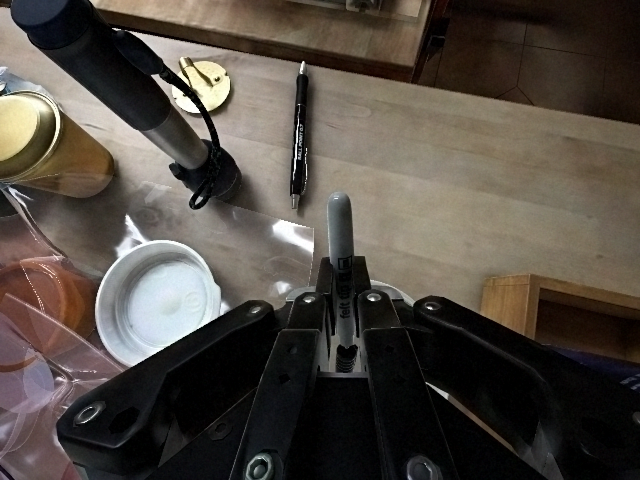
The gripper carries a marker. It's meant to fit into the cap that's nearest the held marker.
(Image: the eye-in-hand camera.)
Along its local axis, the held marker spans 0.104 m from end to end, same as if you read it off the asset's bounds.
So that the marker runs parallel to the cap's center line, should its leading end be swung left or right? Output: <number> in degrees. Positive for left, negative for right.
5.7
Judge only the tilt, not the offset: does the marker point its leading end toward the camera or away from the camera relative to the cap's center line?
Away
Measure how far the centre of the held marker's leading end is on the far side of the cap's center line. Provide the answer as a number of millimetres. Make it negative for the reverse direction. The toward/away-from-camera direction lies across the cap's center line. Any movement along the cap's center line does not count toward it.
0.1
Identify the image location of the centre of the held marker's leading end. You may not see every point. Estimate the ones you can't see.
[346, 347]
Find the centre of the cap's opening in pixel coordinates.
[346, 350]
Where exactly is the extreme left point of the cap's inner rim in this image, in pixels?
[337, 349]
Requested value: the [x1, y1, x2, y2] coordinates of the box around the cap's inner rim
[337, 343, 355, 358]
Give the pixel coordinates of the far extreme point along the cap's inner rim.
[347, 343]
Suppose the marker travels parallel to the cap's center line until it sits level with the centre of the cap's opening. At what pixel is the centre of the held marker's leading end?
[346, 350]
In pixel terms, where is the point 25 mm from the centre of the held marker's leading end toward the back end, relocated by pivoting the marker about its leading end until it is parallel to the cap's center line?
[350, 320]
